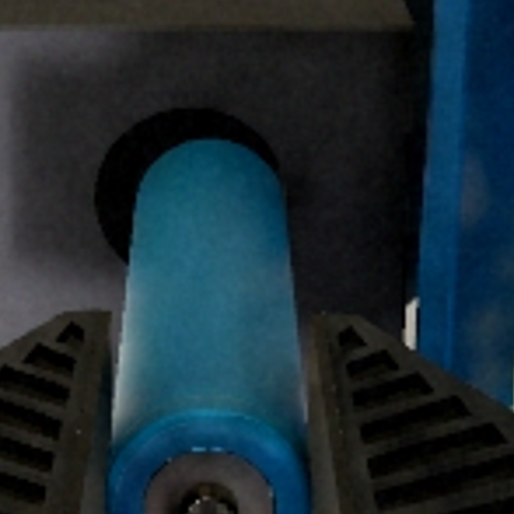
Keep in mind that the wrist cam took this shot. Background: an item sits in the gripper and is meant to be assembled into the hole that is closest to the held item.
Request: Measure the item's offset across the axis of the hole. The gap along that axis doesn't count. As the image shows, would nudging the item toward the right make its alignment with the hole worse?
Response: Yes
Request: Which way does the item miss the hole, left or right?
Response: right
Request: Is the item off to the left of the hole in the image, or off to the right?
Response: It's off to the right.
